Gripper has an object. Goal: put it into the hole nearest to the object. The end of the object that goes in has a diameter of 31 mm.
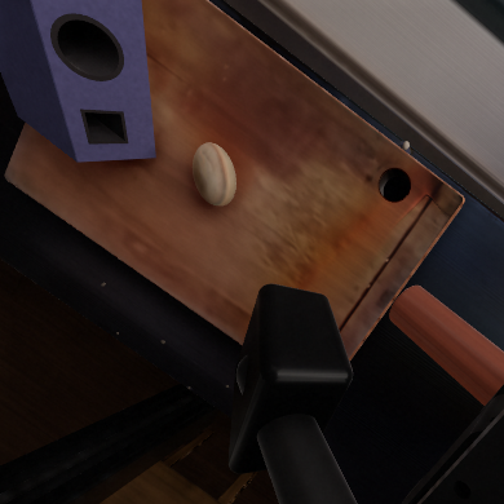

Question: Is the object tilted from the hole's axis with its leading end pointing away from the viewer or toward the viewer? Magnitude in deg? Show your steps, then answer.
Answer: If it were straight, the object would be seen about 91° from end-on
It's seen about 65° from end-on
Its rear end leans 91 - 65 = 26° toward the viewer, so its leading end points away from the viewer
Final answer: 26° away

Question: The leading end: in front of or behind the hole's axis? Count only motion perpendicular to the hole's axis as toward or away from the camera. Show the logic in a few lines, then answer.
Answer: Leading end at x=405, y=302, hole at x=90, y=50
Gap along the axis ≈ 280.9 mm
Pushed straight in, it lands at x=56, y=21
Its miss has a component of 44.7 px toward the viewer
Scale that way ≈ 2.4 px/mm
Offset = 44.7 / 2.4 = 18.6 mm
Final answer: In front
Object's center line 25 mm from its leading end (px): x=431, y=325
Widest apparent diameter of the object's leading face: 45 px
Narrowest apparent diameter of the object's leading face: 19 px
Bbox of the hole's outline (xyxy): [57, 20, 119, 76]
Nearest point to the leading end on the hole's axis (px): x=404, y=303
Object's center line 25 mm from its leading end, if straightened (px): x=433, y=325
